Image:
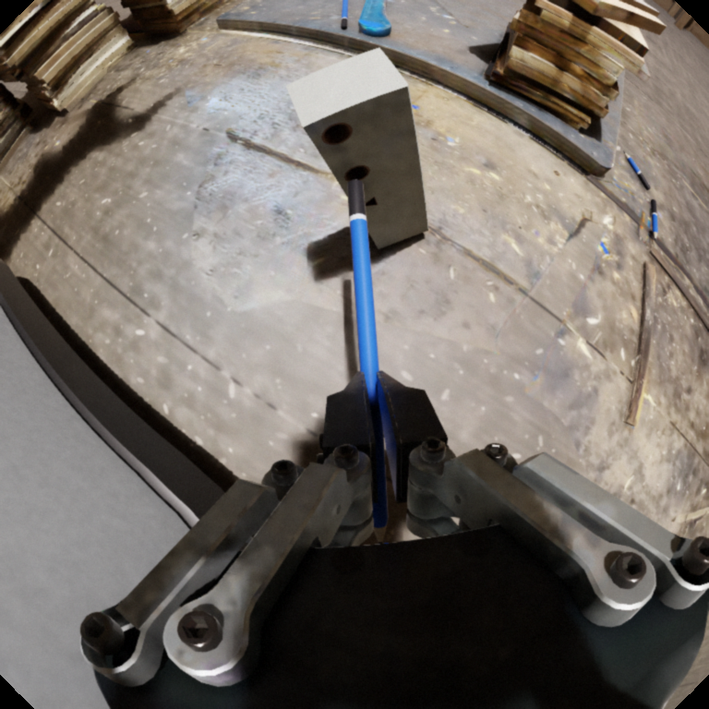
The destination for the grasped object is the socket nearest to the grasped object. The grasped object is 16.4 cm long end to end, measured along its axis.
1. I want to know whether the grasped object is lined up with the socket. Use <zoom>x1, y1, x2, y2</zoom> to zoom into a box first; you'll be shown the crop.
<zoom>300, 130, 400, 230</zoom>
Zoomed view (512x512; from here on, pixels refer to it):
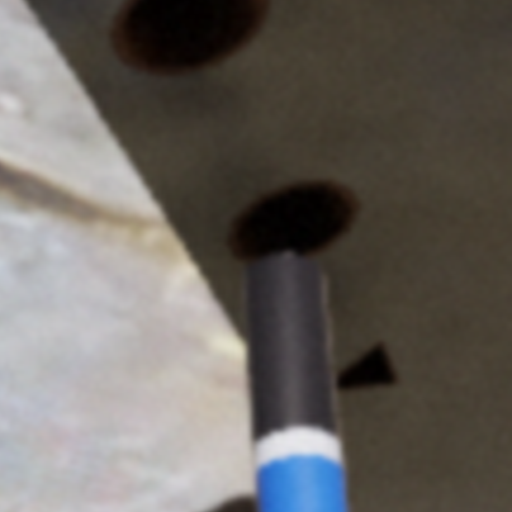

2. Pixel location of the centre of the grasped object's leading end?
[281, 264]

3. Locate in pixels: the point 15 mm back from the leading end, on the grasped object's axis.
[293, 400]

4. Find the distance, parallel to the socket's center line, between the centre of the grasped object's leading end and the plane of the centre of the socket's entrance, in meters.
0.0056 m

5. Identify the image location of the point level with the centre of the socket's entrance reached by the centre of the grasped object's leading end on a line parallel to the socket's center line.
[261, 219]

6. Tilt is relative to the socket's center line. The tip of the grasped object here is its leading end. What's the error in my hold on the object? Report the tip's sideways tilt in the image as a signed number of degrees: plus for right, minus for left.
14°

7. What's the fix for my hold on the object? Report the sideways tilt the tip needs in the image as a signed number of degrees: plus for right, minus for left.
-14°

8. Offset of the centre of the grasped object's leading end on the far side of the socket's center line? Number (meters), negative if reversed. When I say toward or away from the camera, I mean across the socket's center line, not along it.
-0.0027
